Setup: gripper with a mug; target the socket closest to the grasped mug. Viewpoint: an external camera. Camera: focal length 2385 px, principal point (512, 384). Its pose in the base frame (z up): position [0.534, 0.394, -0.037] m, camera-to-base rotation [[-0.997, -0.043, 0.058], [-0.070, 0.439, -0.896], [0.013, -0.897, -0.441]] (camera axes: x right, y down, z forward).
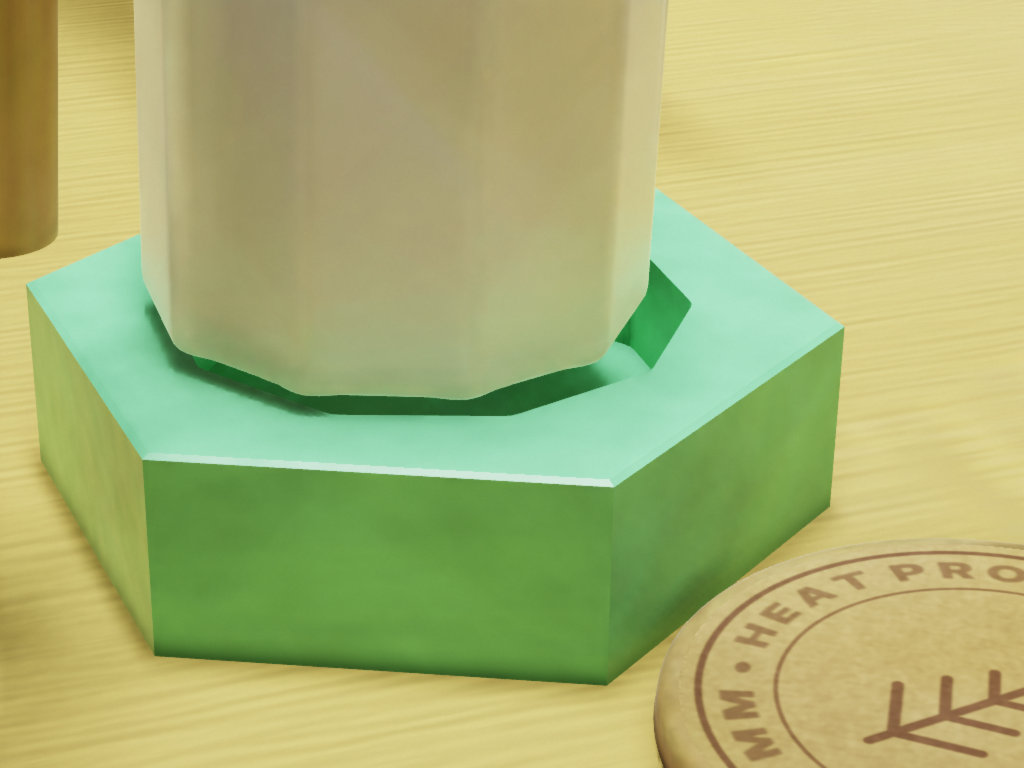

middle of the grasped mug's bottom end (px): (395, 299)
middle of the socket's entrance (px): (429, 301)
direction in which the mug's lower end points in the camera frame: [-0.03, 0.90, 0.44]
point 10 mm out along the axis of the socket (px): (429, 247)
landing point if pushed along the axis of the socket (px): (395, 308)
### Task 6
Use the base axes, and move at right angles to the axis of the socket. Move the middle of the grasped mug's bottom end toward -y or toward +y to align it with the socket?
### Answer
-y
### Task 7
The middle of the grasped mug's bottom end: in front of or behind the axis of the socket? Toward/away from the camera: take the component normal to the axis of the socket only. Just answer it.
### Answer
in front
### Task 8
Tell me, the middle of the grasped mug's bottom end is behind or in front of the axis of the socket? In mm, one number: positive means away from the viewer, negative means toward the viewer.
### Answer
-2.8
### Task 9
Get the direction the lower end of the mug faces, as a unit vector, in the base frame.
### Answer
[0.02, 0.01, -1.00]
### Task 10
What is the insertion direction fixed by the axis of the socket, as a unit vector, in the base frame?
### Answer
[0.00, 0.00, -1.00]
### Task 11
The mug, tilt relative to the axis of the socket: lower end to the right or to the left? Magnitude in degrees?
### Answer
left, 1°
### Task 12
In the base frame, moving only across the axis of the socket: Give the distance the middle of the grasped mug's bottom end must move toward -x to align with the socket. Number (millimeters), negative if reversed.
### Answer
5.4
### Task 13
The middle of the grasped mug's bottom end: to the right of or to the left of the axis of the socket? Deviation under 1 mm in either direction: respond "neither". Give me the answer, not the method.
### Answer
left
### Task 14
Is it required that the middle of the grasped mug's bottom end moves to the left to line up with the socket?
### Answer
no
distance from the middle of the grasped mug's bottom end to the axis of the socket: 6.4 mm
